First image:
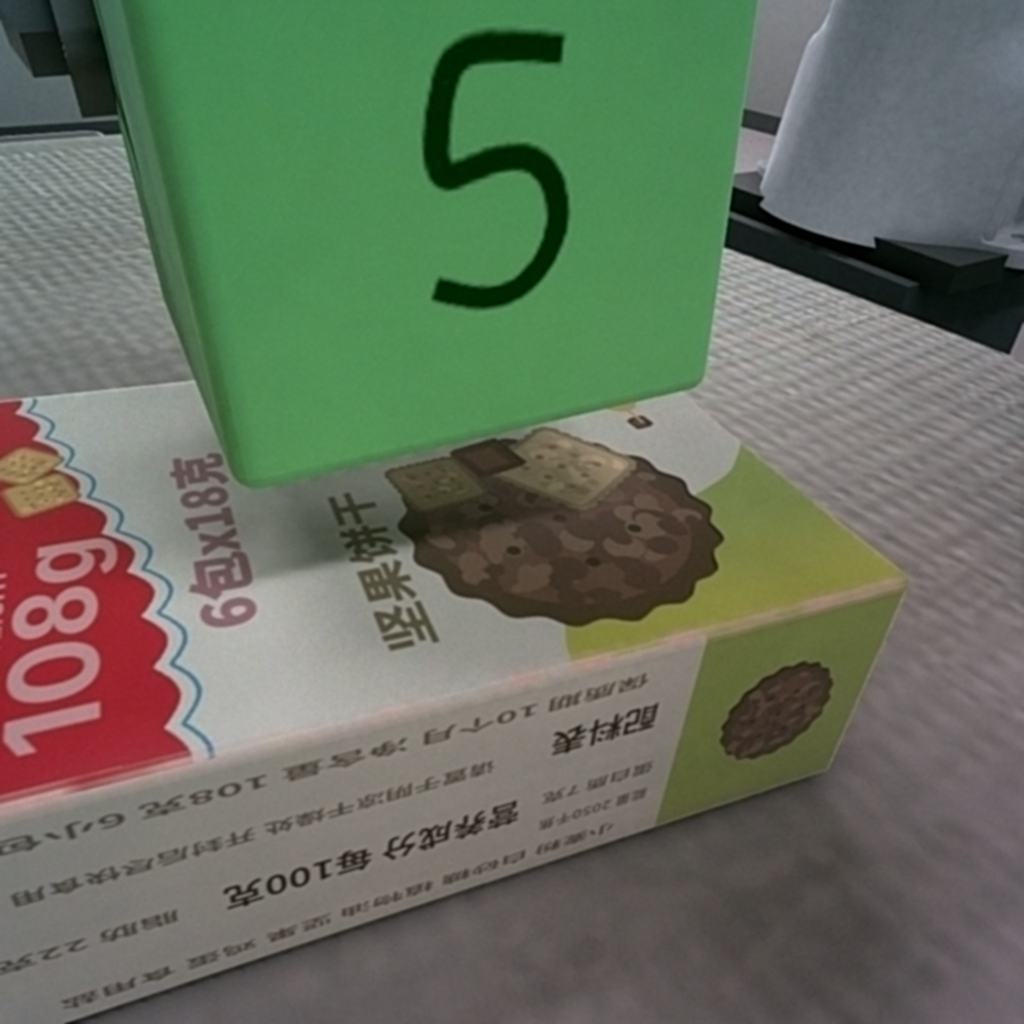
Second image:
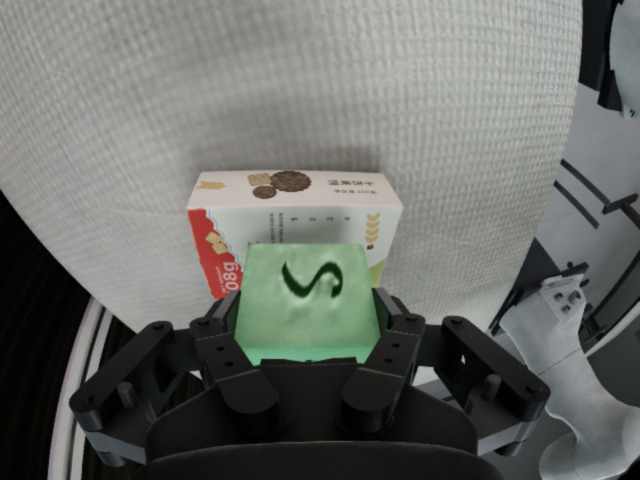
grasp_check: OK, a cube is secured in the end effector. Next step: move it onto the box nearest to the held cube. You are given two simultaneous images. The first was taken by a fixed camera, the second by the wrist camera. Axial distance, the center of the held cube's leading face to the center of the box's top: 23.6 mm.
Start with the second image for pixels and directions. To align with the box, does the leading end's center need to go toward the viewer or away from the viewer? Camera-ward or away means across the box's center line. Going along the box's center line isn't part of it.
Away
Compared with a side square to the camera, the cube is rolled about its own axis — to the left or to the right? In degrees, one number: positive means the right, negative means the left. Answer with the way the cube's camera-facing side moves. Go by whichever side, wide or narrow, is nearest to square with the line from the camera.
1
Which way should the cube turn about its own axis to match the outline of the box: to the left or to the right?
Right
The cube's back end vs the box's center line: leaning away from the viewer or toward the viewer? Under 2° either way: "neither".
neither
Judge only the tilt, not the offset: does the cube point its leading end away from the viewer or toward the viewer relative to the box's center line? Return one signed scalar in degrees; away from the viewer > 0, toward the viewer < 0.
1
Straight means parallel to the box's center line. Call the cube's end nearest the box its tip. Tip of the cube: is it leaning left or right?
Right.
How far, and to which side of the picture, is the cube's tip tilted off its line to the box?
5° to the right
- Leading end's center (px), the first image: (412, 344)
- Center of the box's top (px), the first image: (391, 484)
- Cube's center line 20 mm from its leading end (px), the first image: (403, 225)
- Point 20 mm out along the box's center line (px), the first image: (391, 382)
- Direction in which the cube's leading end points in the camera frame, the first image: [0.00, 0.81, 0.59]
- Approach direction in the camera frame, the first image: [-0.07, 0.82, 0.57]
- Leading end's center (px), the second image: (306, 278)
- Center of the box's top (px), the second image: (296, 259)
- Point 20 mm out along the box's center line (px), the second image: (298, 280)
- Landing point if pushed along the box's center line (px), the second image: (303, 254)
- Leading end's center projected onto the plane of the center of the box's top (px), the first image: (411, 463)
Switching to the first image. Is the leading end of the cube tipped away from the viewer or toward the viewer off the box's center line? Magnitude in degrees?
1° away
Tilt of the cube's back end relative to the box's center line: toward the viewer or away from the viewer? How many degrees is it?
1° toward
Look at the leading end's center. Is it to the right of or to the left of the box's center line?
Right
